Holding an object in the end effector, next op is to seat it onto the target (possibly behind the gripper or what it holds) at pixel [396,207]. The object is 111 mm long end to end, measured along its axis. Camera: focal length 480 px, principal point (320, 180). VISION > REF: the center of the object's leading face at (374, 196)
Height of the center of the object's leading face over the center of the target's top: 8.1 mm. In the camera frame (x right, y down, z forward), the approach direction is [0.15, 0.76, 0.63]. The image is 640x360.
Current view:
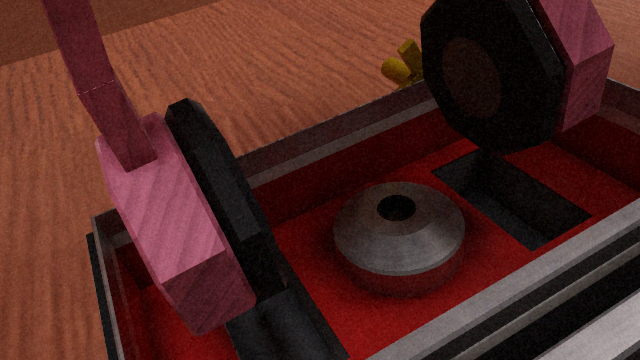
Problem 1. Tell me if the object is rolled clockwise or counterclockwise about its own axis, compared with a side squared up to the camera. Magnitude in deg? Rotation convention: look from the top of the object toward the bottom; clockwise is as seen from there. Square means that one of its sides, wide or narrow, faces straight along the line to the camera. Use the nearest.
counterclockwise, 26°
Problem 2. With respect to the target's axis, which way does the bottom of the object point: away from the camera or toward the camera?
away
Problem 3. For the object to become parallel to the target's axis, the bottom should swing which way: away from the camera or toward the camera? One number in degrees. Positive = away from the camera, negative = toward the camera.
-4
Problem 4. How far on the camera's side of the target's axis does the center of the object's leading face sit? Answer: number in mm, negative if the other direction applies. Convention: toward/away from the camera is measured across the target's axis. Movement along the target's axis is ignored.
3.4
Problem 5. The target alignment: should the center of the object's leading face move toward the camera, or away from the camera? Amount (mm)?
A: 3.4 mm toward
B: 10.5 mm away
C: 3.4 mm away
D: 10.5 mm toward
C
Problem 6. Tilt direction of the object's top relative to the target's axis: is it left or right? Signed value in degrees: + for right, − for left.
-2
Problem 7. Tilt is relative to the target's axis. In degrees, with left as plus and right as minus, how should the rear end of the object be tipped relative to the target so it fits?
-2°
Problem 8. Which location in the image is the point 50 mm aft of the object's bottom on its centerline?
(345, 22)
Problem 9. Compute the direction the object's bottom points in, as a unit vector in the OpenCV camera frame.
[0.19, 0.72, 0.67]
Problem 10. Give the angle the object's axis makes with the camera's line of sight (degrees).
45°
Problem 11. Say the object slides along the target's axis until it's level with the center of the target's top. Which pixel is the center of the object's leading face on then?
(376, 217)
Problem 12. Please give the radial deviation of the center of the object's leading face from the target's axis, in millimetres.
6.7 mm
